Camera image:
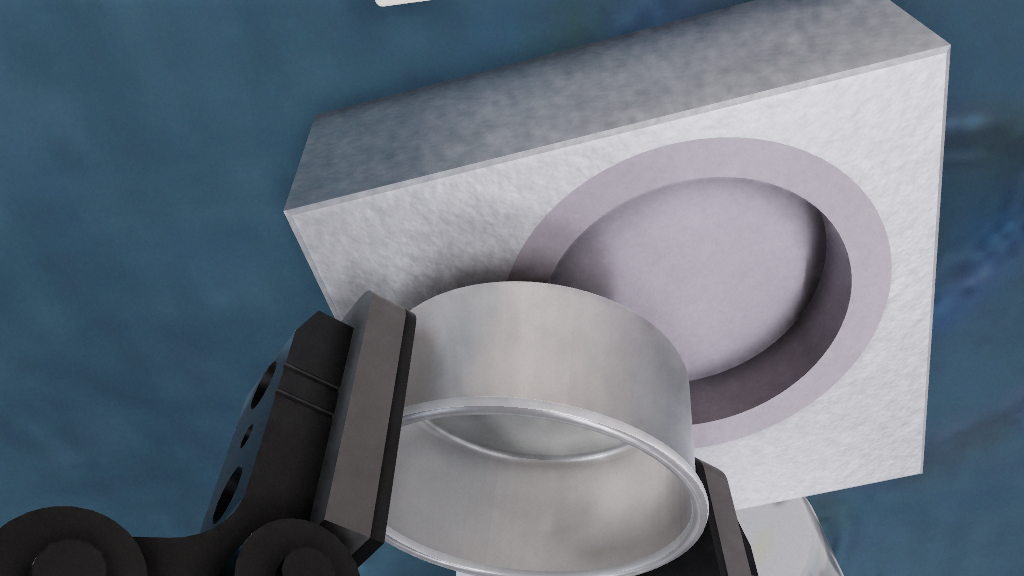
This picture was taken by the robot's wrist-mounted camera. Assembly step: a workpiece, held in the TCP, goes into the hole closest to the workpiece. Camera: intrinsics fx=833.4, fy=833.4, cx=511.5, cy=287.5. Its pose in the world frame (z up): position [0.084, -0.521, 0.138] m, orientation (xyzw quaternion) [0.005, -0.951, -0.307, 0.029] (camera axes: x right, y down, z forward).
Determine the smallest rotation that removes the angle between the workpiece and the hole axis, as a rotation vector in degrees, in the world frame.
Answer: [13, -9, 0]

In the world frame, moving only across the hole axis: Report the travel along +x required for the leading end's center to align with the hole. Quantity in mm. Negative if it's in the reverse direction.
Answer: -26.4

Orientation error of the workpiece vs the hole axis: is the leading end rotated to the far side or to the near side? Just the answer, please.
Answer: Near side

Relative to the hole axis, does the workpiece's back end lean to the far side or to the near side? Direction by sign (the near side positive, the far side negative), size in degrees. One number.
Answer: -11

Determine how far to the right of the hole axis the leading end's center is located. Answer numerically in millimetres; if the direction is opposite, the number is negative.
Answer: -26.9

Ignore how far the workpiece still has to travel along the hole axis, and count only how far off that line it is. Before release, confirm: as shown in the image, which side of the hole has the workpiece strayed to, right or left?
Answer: Left

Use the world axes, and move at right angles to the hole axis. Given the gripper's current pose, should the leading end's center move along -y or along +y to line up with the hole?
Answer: -y

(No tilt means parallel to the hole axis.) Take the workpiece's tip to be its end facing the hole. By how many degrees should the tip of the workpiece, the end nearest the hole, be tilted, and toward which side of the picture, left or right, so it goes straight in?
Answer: 12° to the left

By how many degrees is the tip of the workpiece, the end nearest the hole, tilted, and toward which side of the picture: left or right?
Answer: 12° to the right
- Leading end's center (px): [532, 379]
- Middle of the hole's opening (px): [694, 315]
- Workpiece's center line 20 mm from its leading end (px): [519, 498]
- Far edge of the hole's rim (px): [711, 421]
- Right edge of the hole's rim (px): [851, 279]
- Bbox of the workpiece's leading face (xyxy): [382, 277, 688, 457]
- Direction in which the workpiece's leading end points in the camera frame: [0.11, -0.75, 0.65]
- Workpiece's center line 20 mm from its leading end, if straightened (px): [543, 480]
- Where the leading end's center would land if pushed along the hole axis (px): [529, 342]
